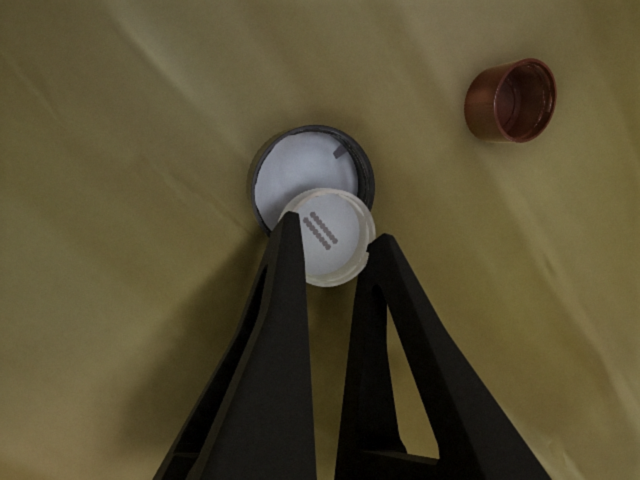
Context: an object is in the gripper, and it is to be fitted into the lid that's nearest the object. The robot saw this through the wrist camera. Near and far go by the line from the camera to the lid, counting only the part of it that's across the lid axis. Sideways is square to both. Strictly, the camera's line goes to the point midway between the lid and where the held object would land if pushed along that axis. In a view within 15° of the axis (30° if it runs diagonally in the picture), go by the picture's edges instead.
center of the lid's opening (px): (316, 192)
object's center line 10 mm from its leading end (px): (330, 238)
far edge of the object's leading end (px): (355, 253)
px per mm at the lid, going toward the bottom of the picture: 3.0
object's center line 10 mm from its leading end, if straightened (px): (330, 241)
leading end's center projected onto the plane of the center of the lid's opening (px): (316, 231)
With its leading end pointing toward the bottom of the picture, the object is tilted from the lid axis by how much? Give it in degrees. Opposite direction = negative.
4
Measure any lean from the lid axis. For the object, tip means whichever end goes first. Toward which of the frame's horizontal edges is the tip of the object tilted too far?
Toward the bottom edge
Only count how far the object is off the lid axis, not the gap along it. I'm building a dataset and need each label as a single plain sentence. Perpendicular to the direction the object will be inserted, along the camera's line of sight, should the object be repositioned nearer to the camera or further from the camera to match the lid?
It should be repositioned nearer to the camera.
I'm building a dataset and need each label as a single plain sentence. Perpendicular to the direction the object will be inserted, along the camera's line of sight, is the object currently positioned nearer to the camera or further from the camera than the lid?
It is positioned further from the camera.
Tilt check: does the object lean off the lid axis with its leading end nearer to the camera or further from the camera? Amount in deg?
3 degrees further
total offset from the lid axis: 13.0 mm
